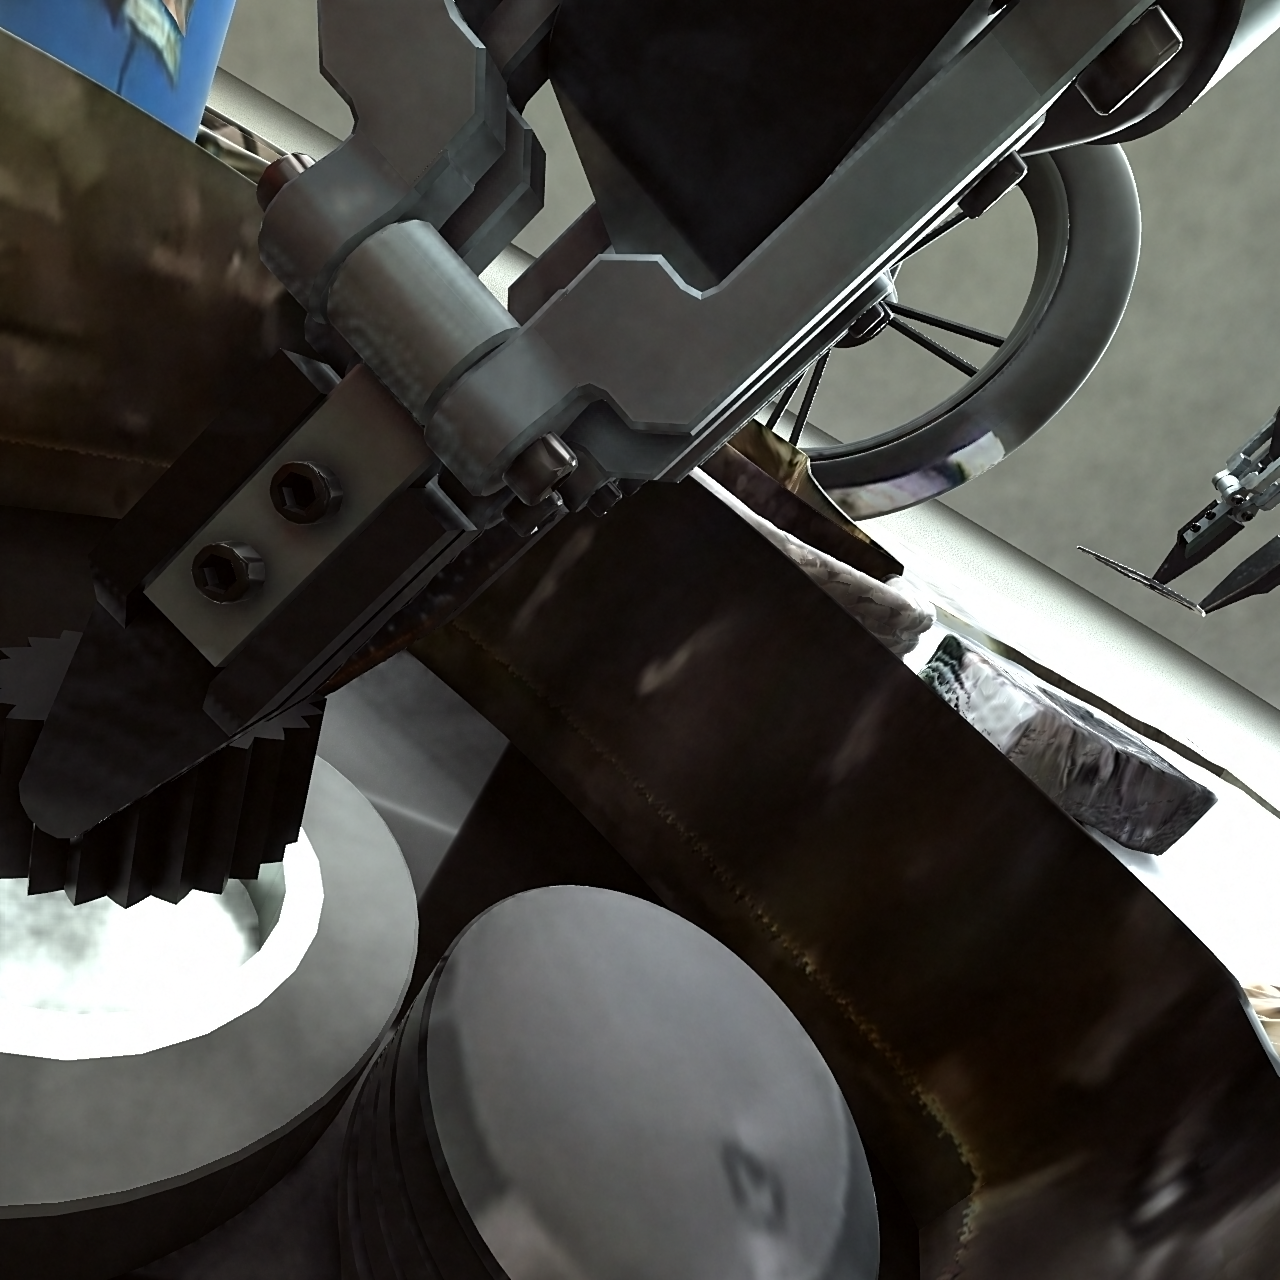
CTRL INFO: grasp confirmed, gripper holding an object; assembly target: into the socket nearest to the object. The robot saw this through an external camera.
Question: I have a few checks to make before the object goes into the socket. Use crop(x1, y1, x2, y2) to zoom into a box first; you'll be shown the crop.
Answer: crop(0, 650, 480, 1130)
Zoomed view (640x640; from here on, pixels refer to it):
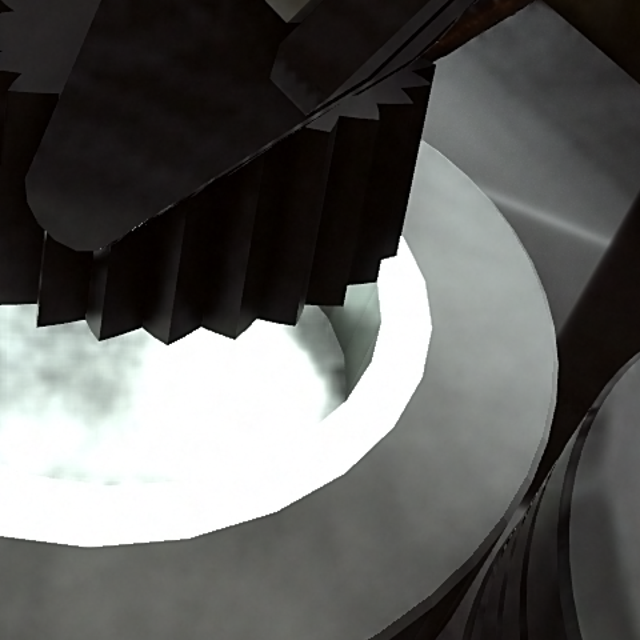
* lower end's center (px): (197, 223)
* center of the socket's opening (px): (160, 295)
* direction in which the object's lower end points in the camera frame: [-0.28, 0.92, 0.25]
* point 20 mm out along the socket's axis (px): (215, 148)
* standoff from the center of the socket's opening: 6.9 mm
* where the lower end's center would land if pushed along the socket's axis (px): (180, 270)

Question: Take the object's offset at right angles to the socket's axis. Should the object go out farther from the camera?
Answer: No

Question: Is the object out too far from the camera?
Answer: Yes

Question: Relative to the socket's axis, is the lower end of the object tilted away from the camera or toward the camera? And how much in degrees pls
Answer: toward, 11°

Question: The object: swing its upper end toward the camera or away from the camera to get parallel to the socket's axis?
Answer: toward

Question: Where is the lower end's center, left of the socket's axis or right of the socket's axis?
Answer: right

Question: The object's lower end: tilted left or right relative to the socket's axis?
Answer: right
